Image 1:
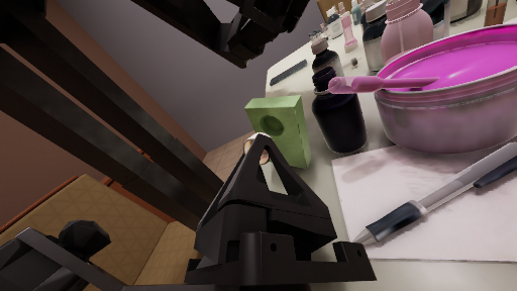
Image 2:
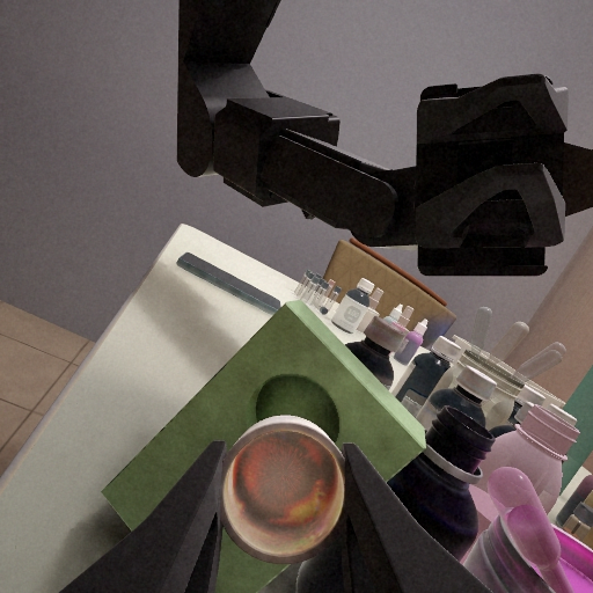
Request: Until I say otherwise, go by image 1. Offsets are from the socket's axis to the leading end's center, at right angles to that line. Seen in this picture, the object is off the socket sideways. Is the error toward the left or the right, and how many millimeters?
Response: Toward the right, 3 mm

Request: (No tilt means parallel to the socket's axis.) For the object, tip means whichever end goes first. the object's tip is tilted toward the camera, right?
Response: no

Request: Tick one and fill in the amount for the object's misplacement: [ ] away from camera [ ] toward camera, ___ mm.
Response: Toward camera, 7 mm
